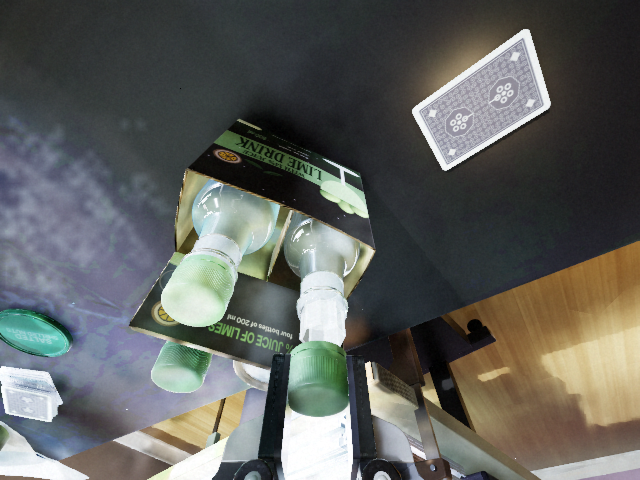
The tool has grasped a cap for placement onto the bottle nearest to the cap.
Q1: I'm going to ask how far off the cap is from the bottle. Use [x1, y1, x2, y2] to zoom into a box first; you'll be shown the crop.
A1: [260, 300, 390, 430]
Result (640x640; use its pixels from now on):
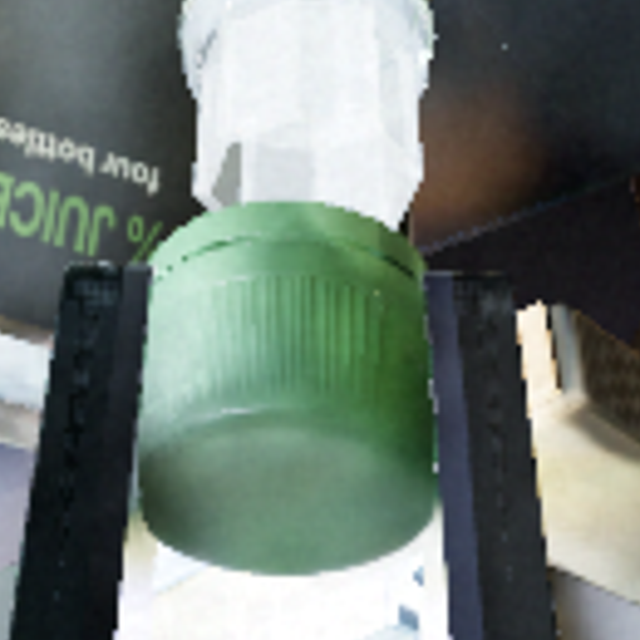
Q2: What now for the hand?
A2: Move the cap 1.8 mm right and 3.2 mm to the near side. Then guide it straight on.
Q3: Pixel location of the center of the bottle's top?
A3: [307, 185]
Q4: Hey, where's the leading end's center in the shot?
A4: [287, 288]
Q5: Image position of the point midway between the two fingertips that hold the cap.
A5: [287, 328]
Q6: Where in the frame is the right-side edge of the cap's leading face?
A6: [430, 288]
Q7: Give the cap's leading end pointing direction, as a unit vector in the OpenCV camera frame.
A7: [0.00, -0.56, 0.83]
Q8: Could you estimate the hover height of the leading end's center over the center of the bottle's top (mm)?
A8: 8.4 mm
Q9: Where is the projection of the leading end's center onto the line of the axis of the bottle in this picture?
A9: [307, 266]
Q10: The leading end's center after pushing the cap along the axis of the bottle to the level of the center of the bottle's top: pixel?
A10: [287, 207]
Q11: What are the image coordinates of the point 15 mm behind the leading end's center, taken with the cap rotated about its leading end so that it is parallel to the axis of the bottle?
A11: [285, 457]
